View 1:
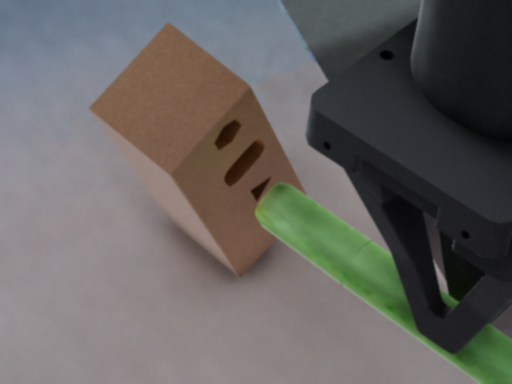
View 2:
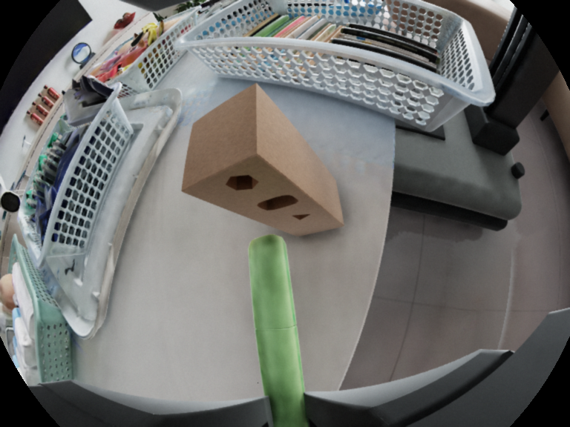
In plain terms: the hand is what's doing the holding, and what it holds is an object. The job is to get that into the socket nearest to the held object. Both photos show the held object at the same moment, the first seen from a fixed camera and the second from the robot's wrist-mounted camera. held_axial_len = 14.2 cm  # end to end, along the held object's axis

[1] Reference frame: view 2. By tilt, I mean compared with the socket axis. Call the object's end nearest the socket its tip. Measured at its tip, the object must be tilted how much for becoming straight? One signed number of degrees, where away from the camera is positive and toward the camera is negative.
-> -3°
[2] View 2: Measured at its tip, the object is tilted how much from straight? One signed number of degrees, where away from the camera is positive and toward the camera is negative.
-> +3°
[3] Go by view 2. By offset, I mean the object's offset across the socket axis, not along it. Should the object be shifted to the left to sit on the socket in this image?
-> No
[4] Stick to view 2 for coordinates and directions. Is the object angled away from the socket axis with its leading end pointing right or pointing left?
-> Left
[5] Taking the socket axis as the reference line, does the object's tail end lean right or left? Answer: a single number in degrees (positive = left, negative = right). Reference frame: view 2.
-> -2
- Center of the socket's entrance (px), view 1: [244, 162]
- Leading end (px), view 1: [267, 198]
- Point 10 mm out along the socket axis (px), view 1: [266, 180]
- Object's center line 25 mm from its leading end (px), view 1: [327, 241]
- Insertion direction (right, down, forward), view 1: [-0.72, -0.58, 0.38]
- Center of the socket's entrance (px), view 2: [277, 203]
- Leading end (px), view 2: [266, 237]
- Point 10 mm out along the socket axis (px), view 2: [279, 224]
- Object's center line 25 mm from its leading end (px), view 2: [271, 296]
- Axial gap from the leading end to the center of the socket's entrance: 15.5 mm
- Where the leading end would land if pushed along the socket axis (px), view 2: [264, 203]
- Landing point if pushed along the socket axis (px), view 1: [231, 170]
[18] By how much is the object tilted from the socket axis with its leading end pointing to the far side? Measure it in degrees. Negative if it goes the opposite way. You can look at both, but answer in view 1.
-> 1
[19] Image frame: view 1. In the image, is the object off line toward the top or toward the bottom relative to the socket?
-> Toward the bottom
